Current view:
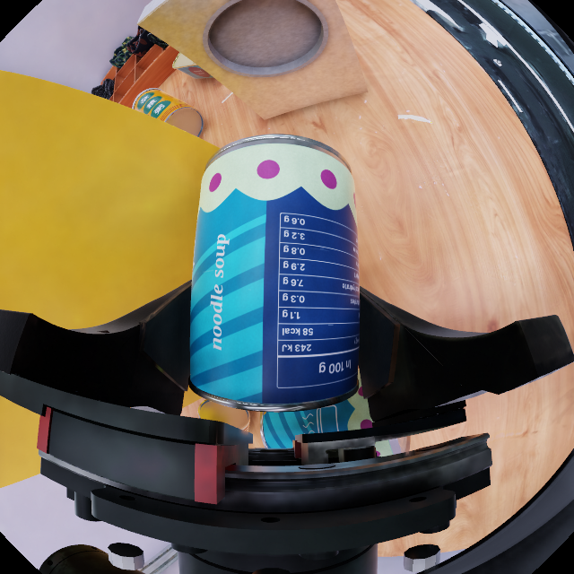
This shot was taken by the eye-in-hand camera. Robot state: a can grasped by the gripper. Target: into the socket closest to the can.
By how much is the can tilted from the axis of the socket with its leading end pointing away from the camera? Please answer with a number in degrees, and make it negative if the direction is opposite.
8

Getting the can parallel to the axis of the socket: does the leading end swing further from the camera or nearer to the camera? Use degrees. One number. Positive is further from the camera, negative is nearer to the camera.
-8

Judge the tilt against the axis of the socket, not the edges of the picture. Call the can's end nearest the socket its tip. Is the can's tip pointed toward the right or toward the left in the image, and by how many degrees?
Toward the right, 6°

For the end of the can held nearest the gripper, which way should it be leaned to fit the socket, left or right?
right

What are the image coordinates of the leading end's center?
(278, 179)

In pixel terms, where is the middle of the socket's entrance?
(265, 39)

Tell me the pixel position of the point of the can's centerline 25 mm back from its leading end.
(276, 219)

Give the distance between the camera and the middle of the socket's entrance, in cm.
23.6 cm

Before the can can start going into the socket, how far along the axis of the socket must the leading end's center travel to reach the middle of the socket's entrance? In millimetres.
131.0 mm

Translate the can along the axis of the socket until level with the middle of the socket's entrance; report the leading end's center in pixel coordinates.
(265, 38)

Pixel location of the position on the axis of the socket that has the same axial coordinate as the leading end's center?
(278, 179)
